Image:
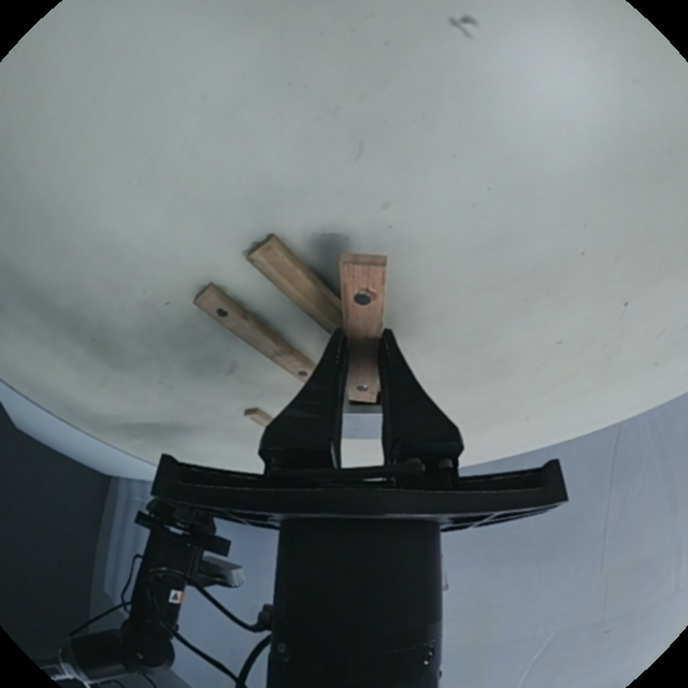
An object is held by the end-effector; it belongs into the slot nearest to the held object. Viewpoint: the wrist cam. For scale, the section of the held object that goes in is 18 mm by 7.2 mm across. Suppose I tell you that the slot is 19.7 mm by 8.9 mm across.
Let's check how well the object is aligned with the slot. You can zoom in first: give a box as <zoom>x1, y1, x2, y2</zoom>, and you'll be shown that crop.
<zoom>290, 320, 400, 430</zoom>
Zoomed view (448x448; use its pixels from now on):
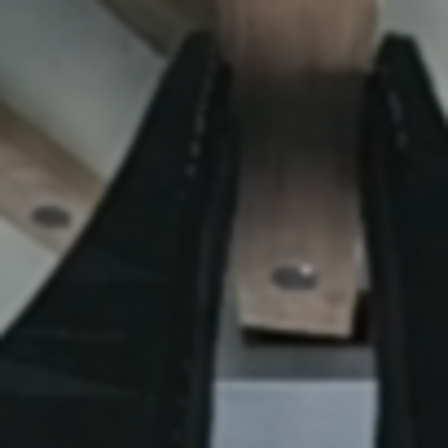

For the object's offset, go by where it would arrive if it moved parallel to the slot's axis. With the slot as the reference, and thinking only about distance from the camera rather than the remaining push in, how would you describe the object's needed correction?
Further from the camera

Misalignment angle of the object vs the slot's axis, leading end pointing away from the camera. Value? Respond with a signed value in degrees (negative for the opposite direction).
0

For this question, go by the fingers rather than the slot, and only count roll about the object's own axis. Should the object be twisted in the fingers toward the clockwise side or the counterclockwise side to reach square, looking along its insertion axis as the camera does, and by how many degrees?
the counterclockwise side, 7 degrees

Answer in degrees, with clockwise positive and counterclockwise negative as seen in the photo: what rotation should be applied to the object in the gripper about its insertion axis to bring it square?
-7°

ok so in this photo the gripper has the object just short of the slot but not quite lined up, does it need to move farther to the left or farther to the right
farther to the right

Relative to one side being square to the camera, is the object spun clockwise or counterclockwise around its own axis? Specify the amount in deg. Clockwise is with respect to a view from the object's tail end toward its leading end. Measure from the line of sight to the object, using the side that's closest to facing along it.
Clockwise, 7°
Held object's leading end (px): (296, 311)
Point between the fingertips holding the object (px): (296, 95)
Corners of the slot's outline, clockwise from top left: (257, 294), (374, 295), (375, 343), (255, 342)
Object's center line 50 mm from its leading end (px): (296, 126)
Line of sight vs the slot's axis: 27°
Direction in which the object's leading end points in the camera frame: [0.05, 0.61, 0.79]
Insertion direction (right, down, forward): [0.04, 0.61, 0.79]
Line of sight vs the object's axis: 28°
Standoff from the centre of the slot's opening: 6.7 mm
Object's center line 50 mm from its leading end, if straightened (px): (299, 128)
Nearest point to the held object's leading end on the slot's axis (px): (316, 299)
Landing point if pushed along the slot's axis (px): (296, 329)
